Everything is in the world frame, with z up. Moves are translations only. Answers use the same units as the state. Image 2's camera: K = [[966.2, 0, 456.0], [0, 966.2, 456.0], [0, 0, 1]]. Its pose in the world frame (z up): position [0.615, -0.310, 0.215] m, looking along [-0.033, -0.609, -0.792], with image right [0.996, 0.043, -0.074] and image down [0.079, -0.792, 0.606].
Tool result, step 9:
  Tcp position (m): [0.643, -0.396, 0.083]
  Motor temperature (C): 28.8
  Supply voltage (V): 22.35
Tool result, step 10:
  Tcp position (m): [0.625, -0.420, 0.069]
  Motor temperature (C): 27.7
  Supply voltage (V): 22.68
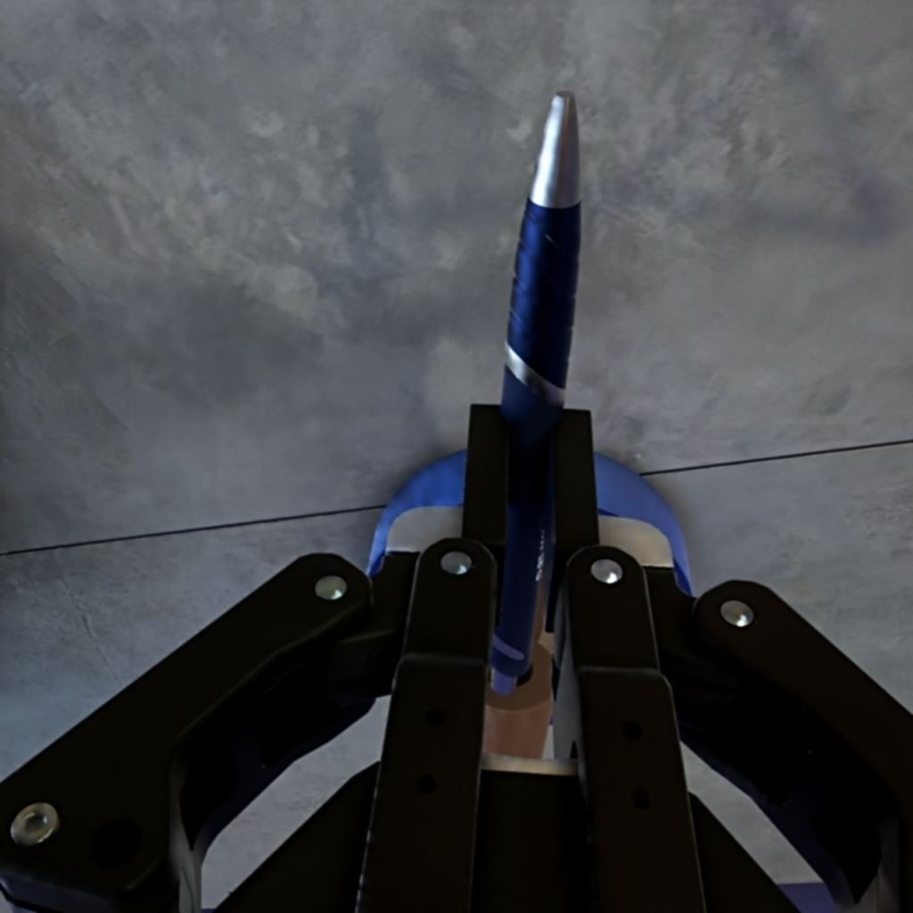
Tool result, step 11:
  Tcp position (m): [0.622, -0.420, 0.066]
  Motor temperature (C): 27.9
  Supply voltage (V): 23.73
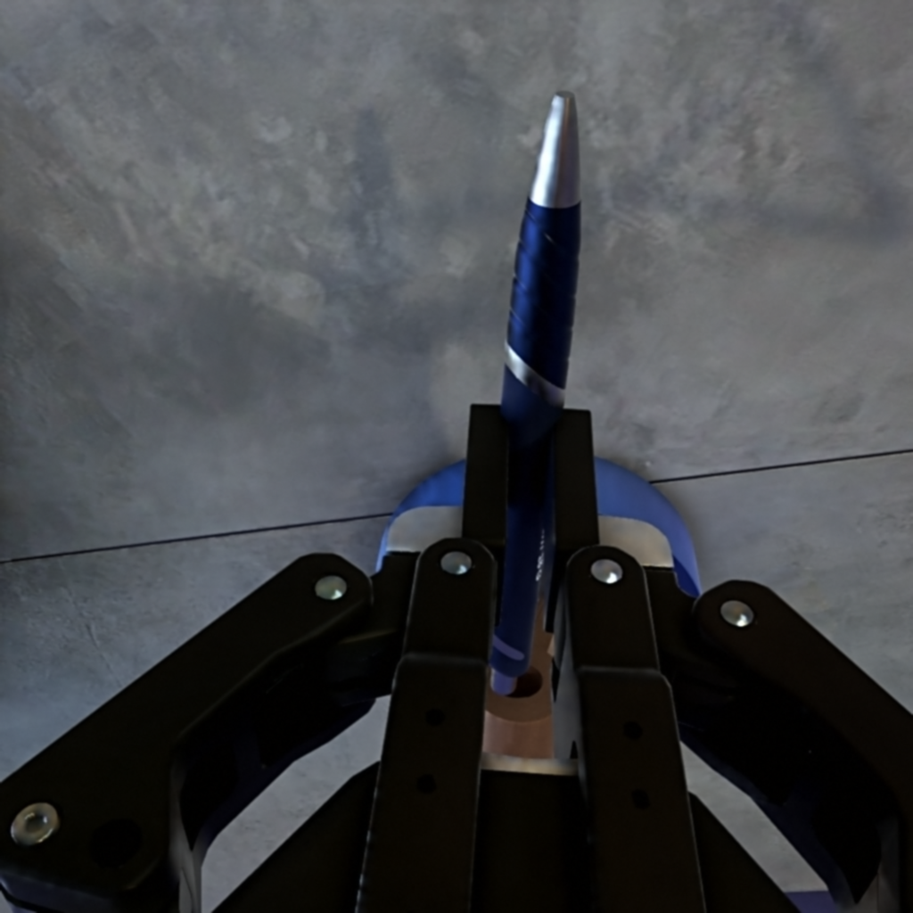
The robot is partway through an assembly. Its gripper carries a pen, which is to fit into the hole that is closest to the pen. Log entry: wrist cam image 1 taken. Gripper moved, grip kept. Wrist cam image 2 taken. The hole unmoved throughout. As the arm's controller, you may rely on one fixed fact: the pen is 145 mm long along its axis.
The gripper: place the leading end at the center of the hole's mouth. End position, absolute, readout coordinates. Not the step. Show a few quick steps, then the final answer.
Now at [0.622, -0.420, 0.066]
Move by [0.004, -0.008, -0.009]
x: 0.622 + 0.004 = 0.626
y: -0.420 - 0.008 = -0.428
z: 0.066 - 0.009 = 0.057
Answer: [0.626, -0.428, 0.057]

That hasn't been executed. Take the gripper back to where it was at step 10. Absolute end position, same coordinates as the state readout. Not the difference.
[0.625, -0.420, 0.069]
